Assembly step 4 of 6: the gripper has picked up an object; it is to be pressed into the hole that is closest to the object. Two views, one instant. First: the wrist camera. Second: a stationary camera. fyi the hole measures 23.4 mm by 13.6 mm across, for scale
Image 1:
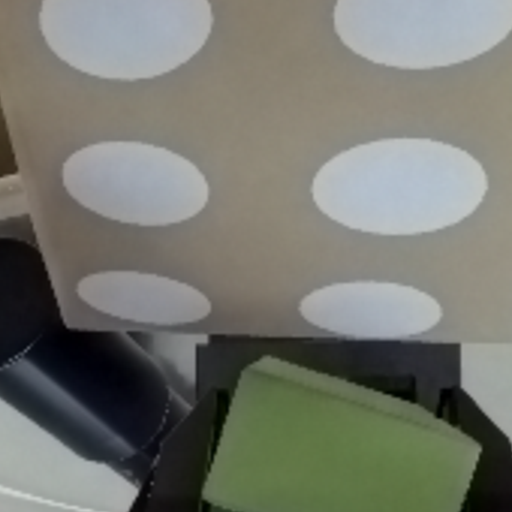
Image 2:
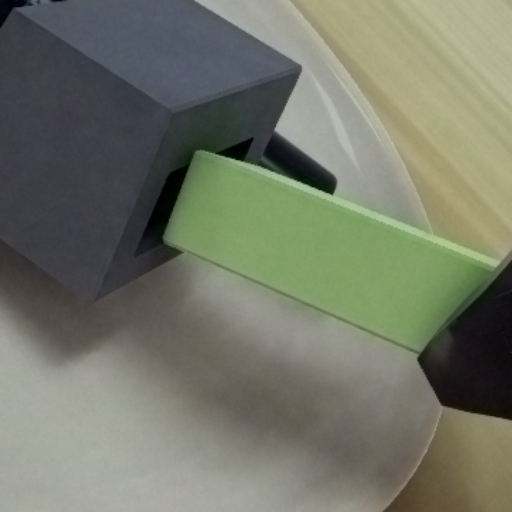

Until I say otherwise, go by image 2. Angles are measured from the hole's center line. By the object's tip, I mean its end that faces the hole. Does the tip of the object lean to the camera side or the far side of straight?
It leans to the far side, by 6°.

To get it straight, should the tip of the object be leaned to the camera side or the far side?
Lean it 6° to the camera side.

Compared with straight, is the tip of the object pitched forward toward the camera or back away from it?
The tip is pitched back away from the camera.

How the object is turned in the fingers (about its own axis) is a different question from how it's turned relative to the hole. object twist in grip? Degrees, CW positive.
+19°

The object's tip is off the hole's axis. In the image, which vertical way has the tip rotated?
Down

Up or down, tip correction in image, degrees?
Up 10°

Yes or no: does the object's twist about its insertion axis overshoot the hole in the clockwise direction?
Yes
